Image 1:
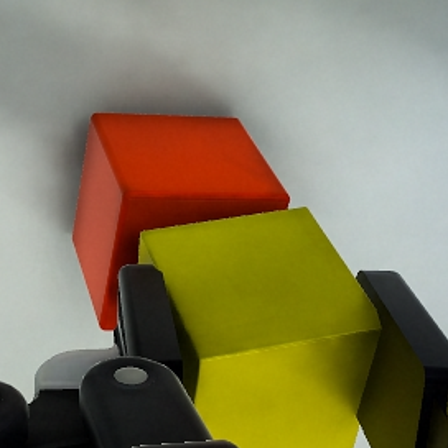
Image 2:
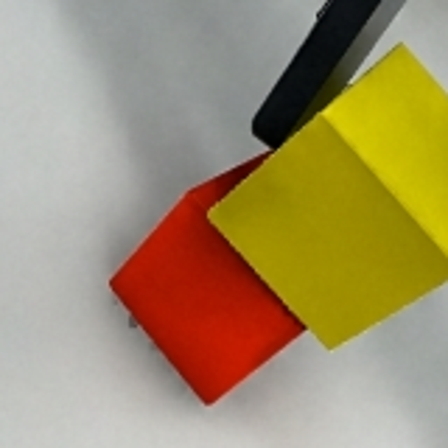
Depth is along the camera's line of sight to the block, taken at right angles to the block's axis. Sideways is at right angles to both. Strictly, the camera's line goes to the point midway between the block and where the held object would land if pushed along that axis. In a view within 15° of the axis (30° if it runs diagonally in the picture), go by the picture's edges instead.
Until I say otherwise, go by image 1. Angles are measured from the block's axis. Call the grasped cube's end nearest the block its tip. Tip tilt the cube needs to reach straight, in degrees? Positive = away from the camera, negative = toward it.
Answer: +6°

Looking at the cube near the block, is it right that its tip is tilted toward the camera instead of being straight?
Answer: Yes

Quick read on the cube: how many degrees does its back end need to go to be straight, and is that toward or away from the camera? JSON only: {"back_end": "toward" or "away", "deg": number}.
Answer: {"back_end": "toward", "deg": 6}

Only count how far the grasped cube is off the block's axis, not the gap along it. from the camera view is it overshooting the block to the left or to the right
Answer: to the right

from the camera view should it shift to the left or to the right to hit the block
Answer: to the left

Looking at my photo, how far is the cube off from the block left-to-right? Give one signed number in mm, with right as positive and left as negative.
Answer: +1.9 mm

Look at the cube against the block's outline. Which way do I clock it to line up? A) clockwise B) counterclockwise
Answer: A

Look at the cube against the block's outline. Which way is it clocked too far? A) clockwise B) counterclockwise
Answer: B

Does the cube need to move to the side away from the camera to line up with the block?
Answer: No
